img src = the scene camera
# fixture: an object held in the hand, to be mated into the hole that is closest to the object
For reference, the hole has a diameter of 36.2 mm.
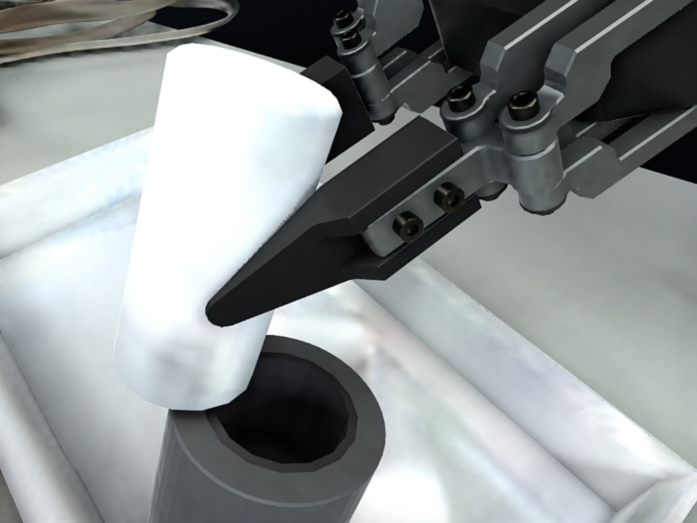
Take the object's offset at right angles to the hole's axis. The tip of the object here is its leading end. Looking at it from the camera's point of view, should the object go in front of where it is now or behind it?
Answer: front

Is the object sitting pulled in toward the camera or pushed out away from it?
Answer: Pushed out away from the camera, 4 mm.

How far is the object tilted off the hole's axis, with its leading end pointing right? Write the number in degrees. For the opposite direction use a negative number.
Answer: -2

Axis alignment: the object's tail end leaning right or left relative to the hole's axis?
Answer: Right

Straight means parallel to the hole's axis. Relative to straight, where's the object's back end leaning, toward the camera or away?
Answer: It's leaning away from the camera.

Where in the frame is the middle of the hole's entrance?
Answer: (283, 405)

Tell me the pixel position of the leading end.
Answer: (184, 365)

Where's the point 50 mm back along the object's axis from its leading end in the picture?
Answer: (228, 198)

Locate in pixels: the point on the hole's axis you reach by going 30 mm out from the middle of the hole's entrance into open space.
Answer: (313, 319)

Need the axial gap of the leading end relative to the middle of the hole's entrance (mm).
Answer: 2 mm

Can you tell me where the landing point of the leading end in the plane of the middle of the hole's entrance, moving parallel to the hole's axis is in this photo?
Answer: (182, 371)

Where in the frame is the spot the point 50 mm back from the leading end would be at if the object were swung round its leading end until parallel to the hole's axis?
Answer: (217, 198)
